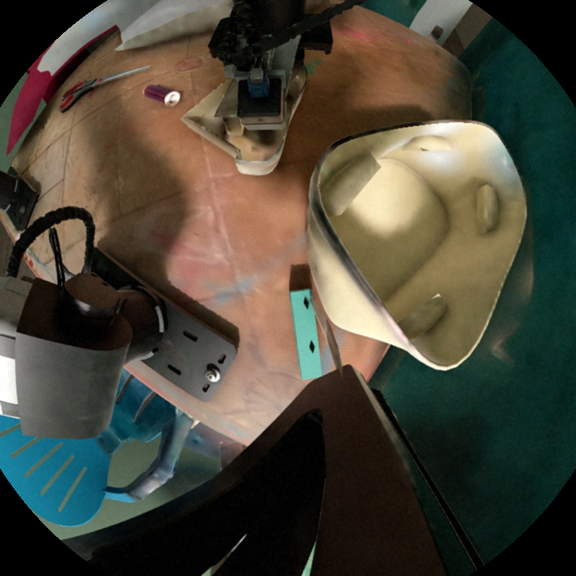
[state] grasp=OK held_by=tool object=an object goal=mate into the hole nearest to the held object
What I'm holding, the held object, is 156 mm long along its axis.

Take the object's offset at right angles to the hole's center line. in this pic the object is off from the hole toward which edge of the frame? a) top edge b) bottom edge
a
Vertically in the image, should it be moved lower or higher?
Lower
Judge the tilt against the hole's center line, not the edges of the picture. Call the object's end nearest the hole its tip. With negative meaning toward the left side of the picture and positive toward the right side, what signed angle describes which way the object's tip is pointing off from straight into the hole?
+5°
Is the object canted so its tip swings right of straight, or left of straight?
Right
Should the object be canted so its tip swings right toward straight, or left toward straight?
Left
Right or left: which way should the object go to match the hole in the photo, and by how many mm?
Left, 3 mm
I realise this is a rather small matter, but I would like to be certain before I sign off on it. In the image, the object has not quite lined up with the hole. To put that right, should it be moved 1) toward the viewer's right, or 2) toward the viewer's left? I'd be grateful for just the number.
2
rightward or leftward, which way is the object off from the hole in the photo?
rightward
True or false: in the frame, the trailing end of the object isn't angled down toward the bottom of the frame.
False
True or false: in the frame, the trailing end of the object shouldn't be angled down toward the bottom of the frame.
True
